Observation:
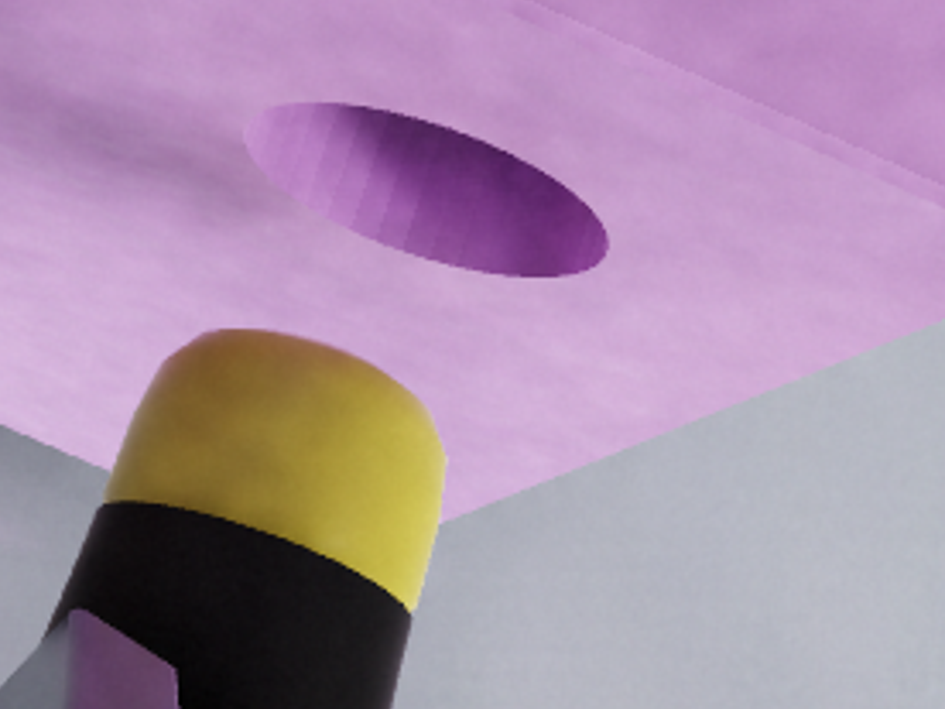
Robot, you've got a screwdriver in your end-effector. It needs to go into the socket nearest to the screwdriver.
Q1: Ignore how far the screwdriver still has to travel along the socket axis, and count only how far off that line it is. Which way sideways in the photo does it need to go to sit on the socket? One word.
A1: right
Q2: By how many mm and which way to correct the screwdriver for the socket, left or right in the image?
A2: 2 mm right
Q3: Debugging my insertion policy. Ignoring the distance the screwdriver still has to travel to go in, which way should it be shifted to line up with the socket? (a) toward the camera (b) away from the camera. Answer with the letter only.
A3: a
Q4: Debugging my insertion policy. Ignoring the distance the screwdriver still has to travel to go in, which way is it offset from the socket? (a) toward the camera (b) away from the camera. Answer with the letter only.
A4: b
